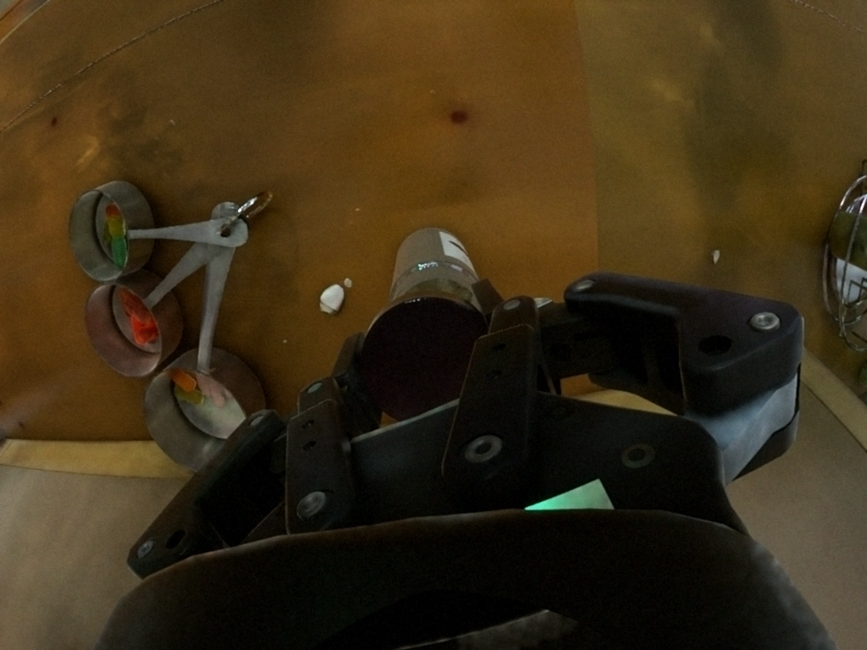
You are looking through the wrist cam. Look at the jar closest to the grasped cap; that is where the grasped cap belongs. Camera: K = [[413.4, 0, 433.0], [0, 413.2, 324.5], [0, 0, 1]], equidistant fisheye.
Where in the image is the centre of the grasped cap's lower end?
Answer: [430, 354]
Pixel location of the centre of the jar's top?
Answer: [438, 319]
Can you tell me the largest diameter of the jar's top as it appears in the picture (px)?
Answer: 96
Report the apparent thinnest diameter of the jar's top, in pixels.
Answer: 87
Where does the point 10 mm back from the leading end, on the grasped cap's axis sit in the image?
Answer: [430, 365]
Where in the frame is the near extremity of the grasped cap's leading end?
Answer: [424, 289]
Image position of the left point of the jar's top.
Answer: [390, 323]
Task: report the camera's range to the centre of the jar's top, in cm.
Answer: 16.5 cm
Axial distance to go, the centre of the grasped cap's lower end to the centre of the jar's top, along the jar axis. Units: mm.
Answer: 29.9 mm
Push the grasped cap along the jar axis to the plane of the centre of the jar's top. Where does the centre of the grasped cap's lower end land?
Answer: [428, 318]
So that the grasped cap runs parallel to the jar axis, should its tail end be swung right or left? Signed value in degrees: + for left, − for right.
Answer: -1
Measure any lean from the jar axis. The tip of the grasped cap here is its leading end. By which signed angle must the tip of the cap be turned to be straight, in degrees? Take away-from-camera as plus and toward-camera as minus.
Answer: -9°
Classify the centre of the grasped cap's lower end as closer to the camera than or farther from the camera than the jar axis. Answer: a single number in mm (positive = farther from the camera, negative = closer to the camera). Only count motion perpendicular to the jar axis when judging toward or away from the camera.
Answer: -0.5
